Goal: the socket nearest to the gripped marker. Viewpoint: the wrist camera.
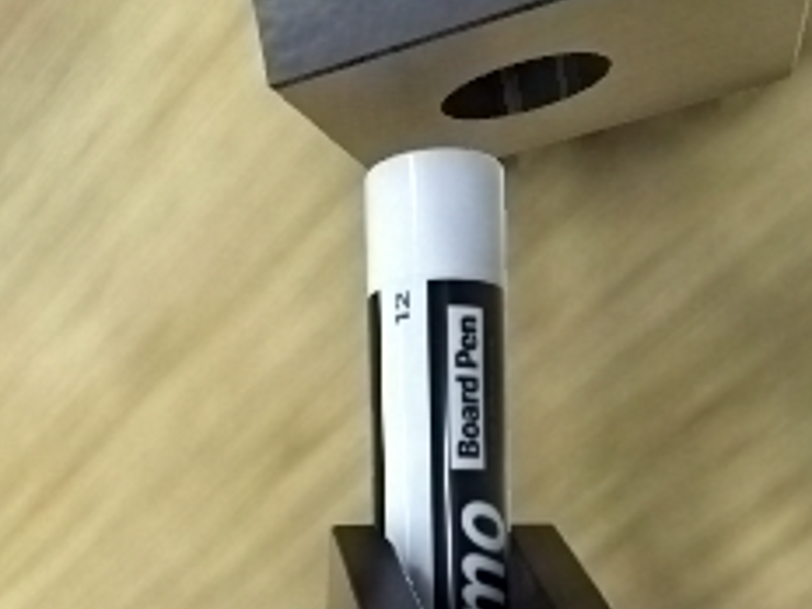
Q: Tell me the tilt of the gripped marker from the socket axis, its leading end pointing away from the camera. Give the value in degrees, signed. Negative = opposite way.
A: +7
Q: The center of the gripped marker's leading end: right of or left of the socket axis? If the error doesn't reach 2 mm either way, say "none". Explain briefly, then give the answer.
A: Leading end at (433, 172), socket at (524, 88)
Gap along the axis ≈ 9.6 mm
Pushed straight in, it lands at (420, 102)
Its miss has a component of 105.4 px left
Scale that way ≈ 7.75 px/mm
Offset = 105.4 / 7.75 = 13.6 mm
=> Left
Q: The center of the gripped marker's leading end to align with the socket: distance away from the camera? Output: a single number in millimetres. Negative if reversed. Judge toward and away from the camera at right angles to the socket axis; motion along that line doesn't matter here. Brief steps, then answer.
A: Leading end at (433, 172), socket at (524, 88)
Gap along the axis ≈ 9.6 mm
Pushed straight in, it lands at (420, 102)
Its miss has a component of 12.8 px closer to the camera
Scale that way ≈ 2.25 px/mm
Offset = 12.8 / 2.25 = 5.7 mm
=> +5.7
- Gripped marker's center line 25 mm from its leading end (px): (436, 356)
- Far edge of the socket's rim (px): (525, 111)
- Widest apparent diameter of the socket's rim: 176 px
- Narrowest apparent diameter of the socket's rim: 50 px
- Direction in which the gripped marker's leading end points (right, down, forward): [0.00, -1.00, 0.10]
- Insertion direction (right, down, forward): [-0.17, -0.98, 0.01]
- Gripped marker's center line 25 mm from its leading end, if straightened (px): (466, 356)
